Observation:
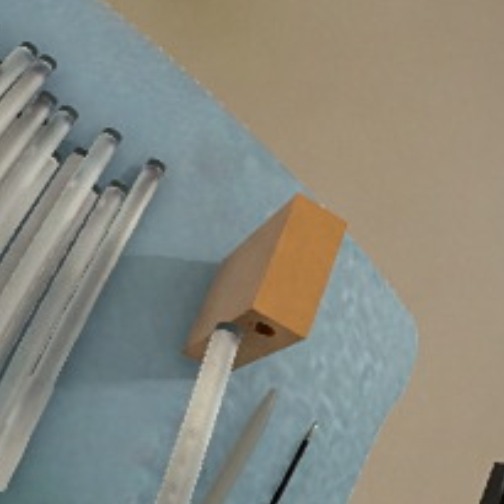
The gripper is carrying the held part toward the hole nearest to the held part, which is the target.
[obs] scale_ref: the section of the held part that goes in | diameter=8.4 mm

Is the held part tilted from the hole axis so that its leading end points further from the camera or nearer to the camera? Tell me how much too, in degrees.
Further, 13°
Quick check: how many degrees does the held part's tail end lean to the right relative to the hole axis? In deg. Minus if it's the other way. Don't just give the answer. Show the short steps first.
Leading end at (228, 328)
50 mm back along its center line: (181, 475)
If it were straight, that would be at (164, 478)
The difference has a component of 15.4 px to the right
At about 3.6 px/mm, that's 15.4 / 3.6 = 4.3 mm
Its tail end leans asin(4.3 / 50) = 5° that way, so its leading end points to the left
Final answer: 5
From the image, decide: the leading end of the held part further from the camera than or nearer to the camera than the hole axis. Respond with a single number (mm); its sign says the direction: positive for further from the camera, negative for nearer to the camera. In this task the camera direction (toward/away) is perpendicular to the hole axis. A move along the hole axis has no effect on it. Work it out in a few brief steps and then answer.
Leading end at (228, 328), hole at (262, 328)
Gap along the axis ≈ 6.8 mm
Pushed straight in, it lands at (236, 309)
Its miss has a component of 7.7 px nearer to the camera
Scale that way ≈ 1.25 px/mm
Offset = 7.7 / 1.25 = 6.2 mm
Final answer: -6.2
